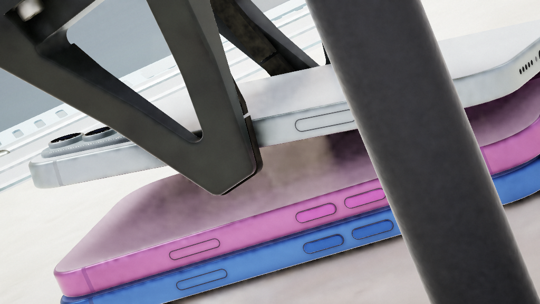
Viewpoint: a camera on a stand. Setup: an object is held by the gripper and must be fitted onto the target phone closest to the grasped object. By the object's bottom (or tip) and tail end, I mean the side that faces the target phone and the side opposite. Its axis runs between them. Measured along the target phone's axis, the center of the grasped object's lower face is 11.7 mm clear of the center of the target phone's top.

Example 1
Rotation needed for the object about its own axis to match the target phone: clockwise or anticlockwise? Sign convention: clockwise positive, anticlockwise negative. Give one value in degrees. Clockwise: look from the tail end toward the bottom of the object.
-6

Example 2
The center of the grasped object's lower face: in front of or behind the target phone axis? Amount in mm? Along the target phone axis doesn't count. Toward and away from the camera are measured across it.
behind, 5.2 mm

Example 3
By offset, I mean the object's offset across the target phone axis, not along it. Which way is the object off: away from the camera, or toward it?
away

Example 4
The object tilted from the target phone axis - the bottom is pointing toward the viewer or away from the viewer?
toward

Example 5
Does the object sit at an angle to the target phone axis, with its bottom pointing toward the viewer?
yes
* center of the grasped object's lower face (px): [299, 117]
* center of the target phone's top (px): [308, 162]
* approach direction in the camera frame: [0.38, 0.90, 0.22]
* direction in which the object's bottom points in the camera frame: [0.27, 0.95, 0.17]
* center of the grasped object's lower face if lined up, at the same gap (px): [292, 124]
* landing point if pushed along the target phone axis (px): [315, 155]
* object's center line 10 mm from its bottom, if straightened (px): [286, 85]
